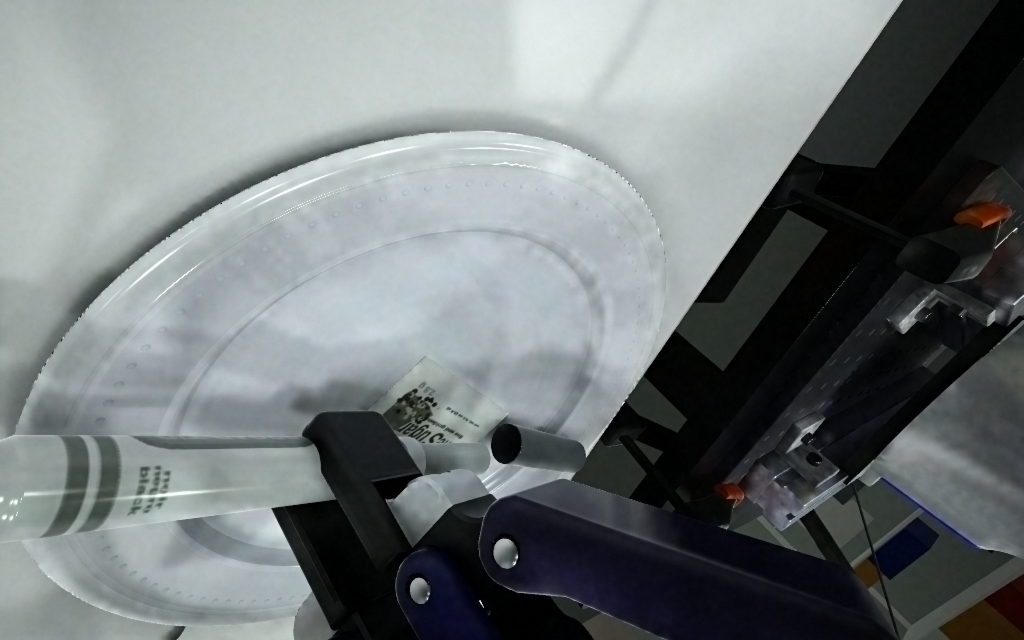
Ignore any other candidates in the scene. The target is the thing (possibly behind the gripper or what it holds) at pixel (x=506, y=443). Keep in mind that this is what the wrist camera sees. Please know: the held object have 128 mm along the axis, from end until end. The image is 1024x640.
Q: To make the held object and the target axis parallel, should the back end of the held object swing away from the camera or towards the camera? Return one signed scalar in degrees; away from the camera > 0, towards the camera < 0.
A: 9.8
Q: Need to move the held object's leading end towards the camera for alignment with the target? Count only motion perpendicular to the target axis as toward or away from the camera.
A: Yes
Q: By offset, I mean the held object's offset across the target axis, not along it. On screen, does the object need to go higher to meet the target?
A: Yes
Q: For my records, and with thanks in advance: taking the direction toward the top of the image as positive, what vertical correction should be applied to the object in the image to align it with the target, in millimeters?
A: +7 mm
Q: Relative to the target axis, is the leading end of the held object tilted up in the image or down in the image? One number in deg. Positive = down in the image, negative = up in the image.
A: -6.1
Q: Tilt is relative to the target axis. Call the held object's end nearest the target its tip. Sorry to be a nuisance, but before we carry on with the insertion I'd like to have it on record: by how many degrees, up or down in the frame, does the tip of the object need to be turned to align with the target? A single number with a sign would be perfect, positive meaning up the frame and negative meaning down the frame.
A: -6.1°
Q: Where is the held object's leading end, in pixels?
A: (477, 458)
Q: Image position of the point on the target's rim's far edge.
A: (491, 441)
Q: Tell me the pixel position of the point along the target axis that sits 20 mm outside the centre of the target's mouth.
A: (468, 435)
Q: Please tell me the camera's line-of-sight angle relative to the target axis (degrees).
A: 39.5°
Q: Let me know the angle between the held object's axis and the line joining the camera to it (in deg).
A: 33.4°
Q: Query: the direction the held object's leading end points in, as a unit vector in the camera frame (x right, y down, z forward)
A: [0.49, 0.21, 0.85]
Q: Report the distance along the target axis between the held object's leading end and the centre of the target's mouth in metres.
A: 0.012 m
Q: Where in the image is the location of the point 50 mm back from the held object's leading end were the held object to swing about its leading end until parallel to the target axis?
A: (353, 439)
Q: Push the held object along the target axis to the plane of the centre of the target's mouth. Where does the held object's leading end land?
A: (499, 461)
